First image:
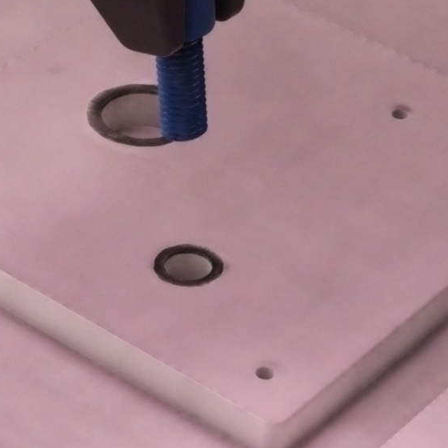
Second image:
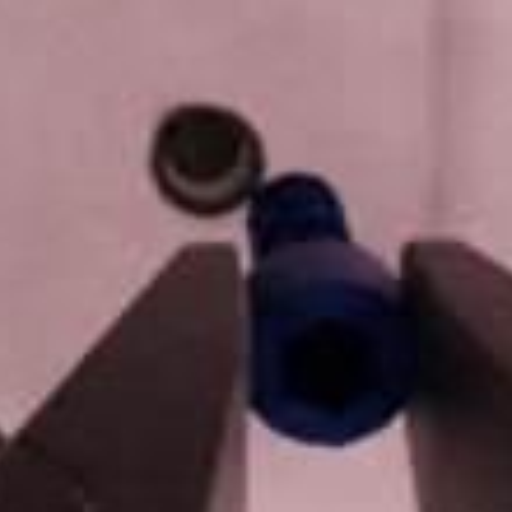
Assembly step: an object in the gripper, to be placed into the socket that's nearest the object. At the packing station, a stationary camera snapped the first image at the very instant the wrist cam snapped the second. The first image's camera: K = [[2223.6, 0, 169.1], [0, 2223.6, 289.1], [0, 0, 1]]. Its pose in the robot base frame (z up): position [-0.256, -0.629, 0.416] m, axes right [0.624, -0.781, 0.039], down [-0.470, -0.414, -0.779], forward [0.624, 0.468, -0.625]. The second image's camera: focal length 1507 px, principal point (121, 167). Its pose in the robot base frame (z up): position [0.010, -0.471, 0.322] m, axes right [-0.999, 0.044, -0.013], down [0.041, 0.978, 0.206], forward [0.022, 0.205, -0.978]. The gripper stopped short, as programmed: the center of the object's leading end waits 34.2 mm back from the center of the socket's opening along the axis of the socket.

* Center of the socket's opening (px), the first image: (188, 265)
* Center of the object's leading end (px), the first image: (184, 131)
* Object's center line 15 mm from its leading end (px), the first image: (179, 53)
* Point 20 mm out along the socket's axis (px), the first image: (193, 177)
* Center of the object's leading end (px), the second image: (294, 214)
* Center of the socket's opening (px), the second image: (205, 160)
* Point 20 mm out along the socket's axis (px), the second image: (214, 203)
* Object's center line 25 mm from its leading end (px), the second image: (324, 346)
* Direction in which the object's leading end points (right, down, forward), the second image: [0.02, -0.34, 0.94]
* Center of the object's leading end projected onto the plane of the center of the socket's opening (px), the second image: (262, 139)
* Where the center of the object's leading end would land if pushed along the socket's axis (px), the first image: (176, 285)
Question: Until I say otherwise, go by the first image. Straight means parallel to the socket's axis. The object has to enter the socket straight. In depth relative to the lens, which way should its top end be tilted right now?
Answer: Toward the lens
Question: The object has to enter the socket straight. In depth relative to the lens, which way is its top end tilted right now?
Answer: Away from the lens
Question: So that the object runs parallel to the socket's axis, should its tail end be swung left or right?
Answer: Right
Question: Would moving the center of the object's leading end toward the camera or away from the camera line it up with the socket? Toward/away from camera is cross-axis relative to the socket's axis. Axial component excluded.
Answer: Away
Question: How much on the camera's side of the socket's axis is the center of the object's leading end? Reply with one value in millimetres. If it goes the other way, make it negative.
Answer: 6.2
